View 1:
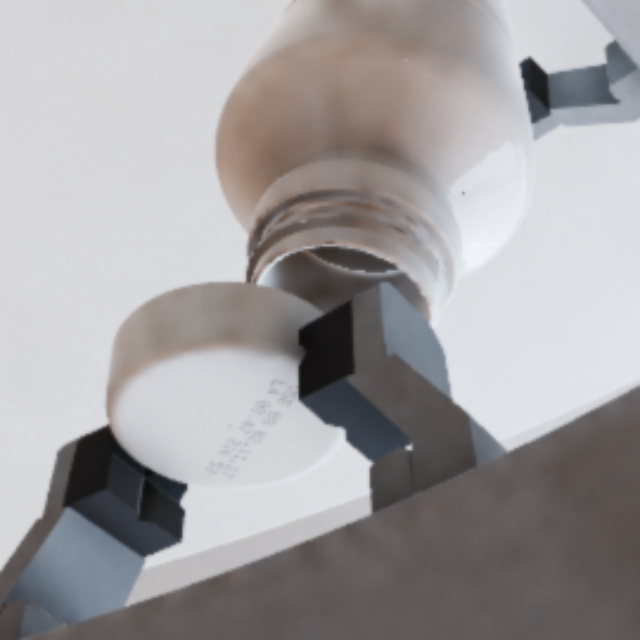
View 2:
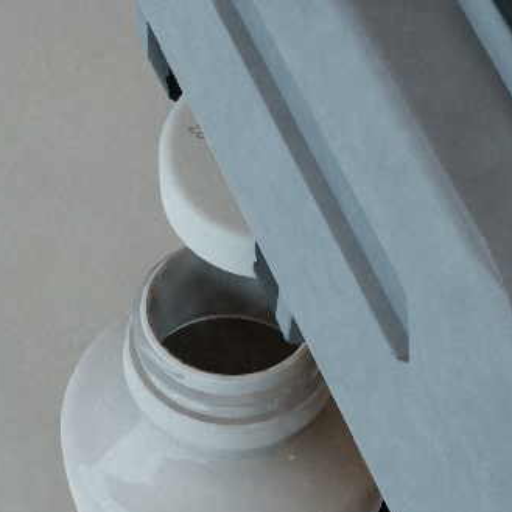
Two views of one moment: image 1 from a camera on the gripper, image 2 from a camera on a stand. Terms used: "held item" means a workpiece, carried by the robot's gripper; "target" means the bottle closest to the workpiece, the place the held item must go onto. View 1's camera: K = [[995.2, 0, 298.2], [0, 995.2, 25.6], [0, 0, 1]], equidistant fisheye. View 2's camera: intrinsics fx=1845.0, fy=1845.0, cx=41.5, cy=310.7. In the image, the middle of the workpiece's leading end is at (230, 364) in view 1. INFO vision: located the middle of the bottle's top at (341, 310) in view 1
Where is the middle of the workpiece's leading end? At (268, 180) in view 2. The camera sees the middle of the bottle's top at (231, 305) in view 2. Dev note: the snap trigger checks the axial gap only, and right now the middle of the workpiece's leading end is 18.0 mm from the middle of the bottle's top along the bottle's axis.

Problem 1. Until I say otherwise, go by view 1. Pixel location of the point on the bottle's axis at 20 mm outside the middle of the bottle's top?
(321, 397)
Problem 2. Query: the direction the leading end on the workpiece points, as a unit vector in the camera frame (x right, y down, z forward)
[-0.03, -0.48, 0.88]
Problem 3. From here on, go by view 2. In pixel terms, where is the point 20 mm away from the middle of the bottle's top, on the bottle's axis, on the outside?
(234, 237)
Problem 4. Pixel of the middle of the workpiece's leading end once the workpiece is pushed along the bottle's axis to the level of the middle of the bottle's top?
(265, 243)
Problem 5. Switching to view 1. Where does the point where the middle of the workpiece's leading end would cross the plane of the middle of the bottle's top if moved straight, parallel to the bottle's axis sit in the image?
(254, 288)
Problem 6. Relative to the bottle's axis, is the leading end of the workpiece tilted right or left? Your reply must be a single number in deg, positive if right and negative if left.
-12
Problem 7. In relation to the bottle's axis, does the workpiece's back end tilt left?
no
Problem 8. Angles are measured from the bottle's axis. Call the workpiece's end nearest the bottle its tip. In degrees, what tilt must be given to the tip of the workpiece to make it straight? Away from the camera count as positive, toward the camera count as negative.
-4°
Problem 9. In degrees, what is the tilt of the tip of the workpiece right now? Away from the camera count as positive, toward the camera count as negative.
+4°
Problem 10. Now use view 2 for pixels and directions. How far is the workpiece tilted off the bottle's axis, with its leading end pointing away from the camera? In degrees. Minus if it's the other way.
13
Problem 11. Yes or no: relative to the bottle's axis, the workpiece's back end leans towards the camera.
yes
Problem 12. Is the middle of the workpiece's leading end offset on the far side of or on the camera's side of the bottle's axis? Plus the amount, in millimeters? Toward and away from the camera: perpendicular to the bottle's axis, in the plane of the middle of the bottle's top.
14.7 mm to the far side
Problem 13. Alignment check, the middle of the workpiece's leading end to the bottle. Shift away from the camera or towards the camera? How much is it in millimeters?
14.7 mm towards
